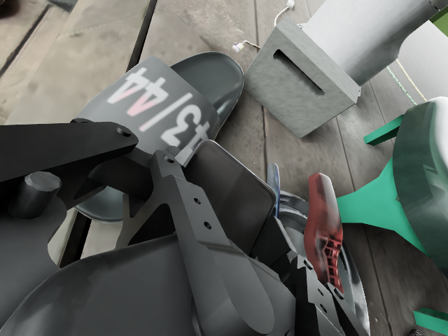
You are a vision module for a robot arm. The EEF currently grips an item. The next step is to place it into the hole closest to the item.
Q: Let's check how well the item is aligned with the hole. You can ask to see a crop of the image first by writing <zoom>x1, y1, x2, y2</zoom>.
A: <zoom>170, 10, 400, 240</zoom>
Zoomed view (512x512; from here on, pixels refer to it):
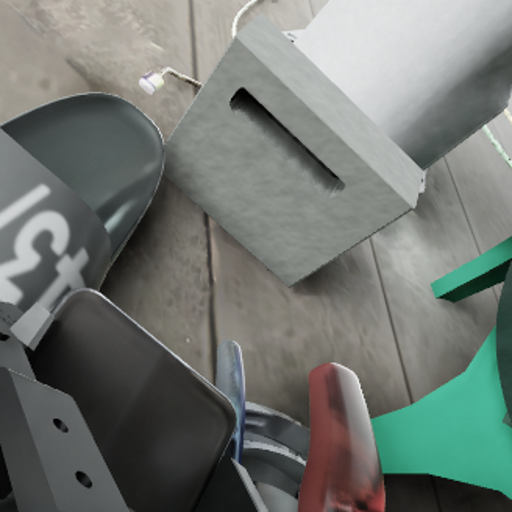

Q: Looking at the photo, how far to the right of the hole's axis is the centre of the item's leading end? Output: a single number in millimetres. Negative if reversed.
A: 3.0

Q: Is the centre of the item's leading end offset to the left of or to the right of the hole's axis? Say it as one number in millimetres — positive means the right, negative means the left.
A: 3.0

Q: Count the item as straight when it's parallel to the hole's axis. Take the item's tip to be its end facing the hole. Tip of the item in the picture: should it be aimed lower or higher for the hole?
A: lower

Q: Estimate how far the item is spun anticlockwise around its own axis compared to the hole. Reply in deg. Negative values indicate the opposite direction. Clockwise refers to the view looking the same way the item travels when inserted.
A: -4

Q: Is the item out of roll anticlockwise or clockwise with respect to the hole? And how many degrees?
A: 4 deg clockwise

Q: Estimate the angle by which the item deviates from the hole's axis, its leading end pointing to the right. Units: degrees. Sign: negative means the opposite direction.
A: 2

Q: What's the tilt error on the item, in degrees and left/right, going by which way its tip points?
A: 2° right

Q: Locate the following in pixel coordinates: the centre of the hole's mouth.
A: [286, 145]

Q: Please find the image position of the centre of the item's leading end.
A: [163, 348]

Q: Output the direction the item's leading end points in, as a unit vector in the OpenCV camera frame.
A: [0.52, -0.77, 0.37]

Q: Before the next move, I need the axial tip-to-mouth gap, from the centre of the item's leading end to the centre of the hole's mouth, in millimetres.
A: 151.9

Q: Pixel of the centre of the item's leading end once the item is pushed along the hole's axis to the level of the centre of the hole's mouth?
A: [292, 146]

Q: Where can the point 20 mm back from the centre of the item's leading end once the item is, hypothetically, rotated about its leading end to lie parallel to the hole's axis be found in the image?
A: [133, 393]
